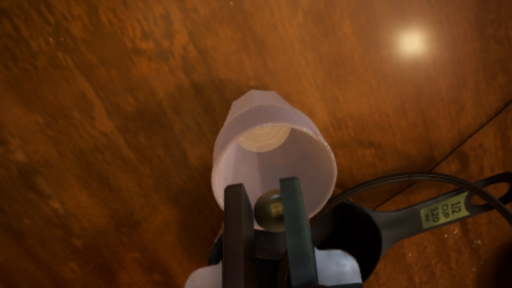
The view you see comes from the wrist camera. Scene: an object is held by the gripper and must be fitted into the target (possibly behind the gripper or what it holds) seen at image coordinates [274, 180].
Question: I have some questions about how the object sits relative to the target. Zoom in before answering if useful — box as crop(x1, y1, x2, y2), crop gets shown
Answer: crop(170, 78, 380, 288)
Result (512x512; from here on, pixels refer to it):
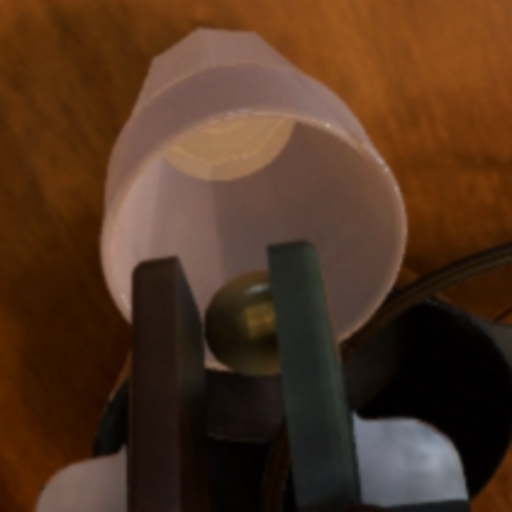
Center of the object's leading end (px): (257, 309)
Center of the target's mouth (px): (255, 249)
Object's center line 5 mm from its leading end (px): (263, 330)
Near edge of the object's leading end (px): (246, 266)
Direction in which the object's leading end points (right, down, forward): [-0.12, -0.48, 0.87]
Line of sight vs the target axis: 32°
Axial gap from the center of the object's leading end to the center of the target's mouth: 17 mm
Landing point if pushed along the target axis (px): (243, 250)
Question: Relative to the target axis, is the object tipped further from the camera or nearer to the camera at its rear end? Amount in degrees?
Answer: 3° further
